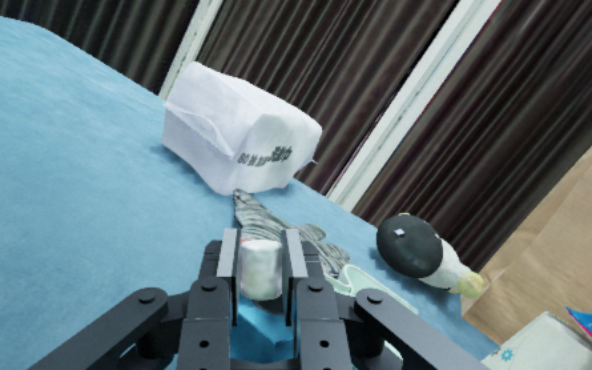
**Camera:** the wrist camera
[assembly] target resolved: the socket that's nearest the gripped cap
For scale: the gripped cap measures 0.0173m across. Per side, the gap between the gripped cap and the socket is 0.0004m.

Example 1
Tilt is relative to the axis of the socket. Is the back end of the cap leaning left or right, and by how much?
Left, 9°
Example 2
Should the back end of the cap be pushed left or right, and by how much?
Right, 9°
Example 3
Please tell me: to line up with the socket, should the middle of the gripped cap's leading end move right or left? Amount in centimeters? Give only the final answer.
right, 0.7 cm
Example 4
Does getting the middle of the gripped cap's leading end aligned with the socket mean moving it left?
no
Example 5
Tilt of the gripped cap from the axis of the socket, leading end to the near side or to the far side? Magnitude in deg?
near side, 5°
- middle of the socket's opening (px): [277, 302]
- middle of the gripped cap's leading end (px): [261, 293]
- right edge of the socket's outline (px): [298, 306]
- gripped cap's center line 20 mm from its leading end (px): [262, 247]
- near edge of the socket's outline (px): [276, 312]
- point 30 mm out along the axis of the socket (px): [290, 235]
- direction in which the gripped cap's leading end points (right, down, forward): [-0.03, 0.98, 0.18]
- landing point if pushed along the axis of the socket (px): [259, 299]
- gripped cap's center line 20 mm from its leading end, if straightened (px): [269, 249]
